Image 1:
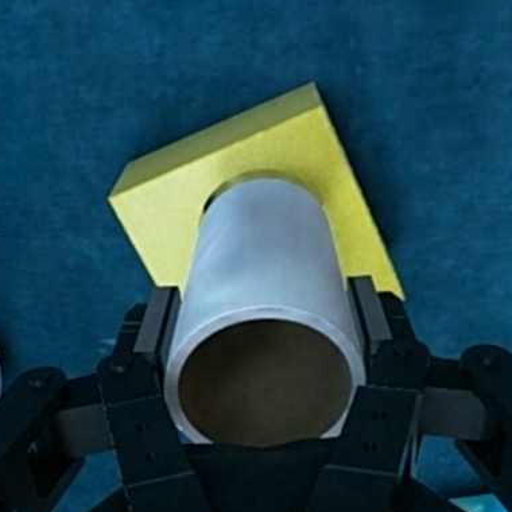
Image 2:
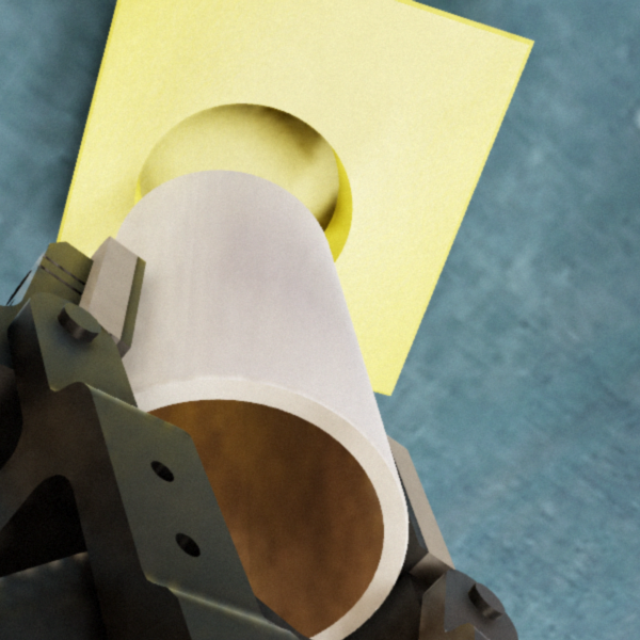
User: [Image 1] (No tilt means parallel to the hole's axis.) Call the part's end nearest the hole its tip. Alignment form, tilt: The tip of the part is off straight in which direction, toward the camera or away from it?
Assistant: The tip is off straight by 2° away from the camera.

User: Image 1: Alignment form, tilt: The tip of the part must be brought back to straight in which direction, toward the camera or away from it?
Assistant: The tip must be brought back 2° toward the camera.

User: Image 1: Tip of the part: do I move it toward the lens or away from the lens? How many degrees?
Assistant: Toward the lens, 2°

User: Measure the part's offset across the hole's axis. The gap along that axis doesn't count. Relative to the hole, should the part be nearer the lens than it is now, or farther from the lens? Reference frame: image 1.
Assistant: Farther

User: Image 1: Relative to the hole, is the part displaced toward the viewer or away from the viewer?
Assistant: Toward the viewer
